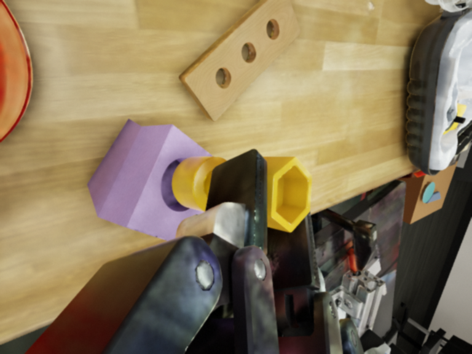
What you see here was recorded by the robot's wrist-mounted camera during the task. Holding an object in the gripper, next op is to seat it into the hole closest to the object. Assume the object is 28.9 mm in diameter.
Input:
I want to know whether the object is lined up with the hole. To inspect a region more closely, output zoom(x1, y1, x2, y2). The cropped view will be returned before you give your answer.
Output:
zoom(110, 20, 390, 300)
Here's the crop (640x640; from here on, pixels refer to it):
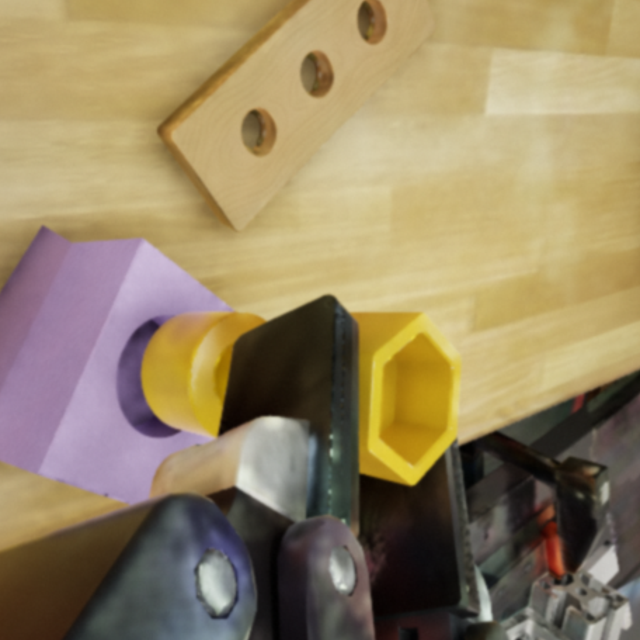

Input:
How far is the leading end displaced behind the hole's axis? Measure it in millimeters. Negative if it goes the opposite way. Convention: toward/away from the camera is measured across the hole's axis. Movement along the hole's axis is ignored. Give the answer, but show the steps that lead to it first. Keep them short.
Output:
Leading end at (192, 370), hole at (167, 376)
Gap along the axis ≈ 6.4 mm
Pushed straight in, it lands at (175, 368)
Its miss has a component of 6.5 px away from the viewer
Scale that way ≈ 3.06 px/mm
Offset = 6.5 / 3.06 = 2.1 mm
=> 2.1

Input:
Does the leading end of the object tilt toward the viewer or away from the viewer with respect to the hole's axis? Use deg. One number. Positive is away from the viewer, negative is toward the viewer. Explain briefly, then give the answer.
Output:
If it were straight, the object would be seen about 43° from end-on
It's seen about 34° from end-on
Its tail end leans 43 - 34 = 9° toward the viewer, so its leading end points away from the viewer
=> 9
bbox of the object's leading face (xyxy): [140, 311, 238, 429]
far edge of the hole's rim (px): (210, 382)
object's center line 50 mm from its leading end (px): (345, 391)
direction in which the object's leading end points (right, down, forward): [-0.68, -0.06, 0.73]
